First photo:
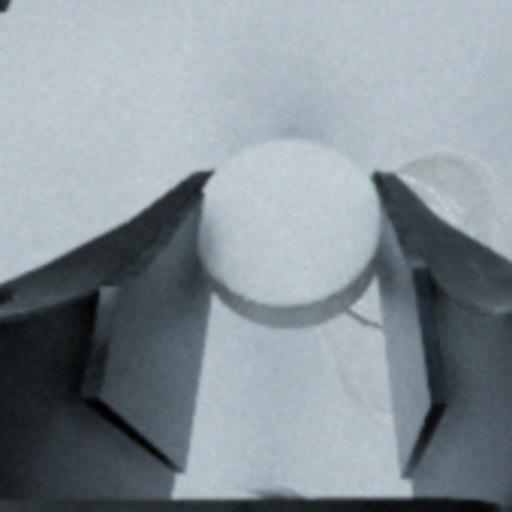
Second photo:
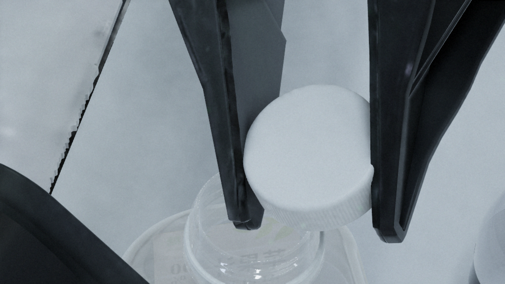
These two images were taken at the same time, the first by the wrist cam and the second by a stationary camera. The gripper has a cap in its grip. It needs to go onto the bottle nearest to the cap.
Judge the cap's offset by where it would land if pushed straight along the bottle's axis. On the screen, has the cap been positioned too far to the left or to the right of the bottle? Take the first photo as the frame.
It has been positioned too far to the left.

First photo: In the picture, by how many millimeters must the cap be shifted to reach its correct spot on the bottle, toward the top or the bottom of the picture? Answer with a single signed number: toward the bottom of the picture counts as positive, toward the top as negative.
-4 mm

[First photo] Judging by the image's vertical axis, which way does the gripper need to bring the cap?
Up

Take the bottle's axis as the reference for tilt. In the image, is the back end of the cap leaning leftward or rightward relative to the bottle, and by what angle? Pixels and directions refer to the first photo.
Rightward, 15°

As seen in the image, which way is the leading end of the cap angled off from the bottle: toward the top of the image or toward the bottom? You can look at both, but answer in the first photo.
bottom

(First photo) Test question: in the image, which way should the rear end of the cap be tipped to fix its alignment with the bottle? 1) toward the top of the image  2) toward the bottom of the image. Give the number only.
2
